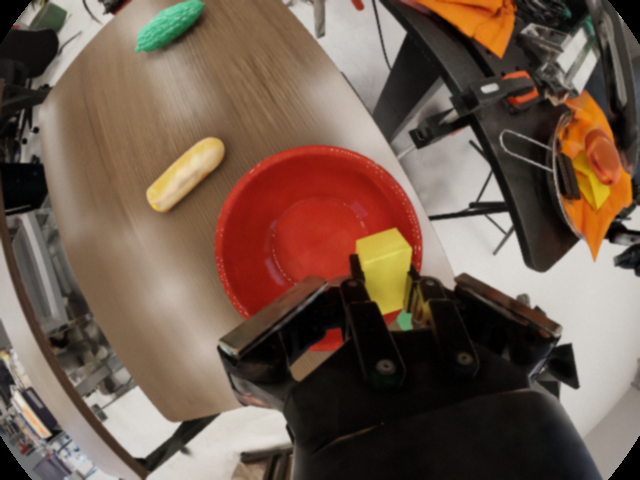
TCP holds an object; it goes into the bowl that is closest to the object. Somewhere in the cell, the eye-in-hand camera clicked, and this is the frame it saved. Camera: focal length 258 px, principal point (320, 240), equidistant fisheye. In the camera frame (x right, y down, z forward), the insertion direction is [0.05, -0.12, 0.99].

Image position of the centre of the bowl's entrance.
(314, 255)

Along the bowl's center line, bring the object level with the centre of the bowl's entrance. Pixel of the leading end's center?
(372, 258)

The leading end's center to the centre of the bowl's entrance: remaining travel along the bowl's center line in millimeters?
Unclear from nearly end-on: roughly 0 to 11 mm. A side view would help.

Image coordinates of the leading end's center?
(374, 260)

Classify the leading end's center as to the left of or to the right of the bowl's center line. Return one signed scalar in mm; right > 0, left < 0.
42

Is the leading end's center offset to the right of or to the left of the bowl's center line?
Right

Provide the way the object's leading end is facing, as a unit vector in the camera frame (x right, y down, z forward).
[0.05, -0.34, 0.94]

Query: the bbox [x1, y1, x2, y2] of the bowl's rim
[220, 153, 414, 345]

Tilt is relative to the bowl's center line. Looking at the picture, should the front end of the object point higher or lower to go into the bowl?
lower

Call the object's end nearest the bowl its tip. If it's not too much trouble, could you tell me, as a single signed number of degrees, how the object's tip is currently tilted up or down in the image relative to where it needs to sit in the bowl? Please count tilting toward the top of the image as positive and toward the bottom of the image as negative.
+13°

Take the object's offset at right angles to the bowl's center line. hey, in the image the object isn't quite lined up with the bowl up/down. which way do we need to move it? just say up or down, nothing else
up

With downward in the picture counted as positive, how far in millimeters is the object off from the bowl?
+2 mm

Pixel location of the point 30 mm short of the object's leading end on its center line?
(381, 281)

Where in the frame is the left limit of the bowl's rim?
(220, 253)

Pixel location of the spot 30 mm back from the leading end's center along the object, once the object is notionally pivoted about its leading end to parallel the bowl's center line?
(382, 270)
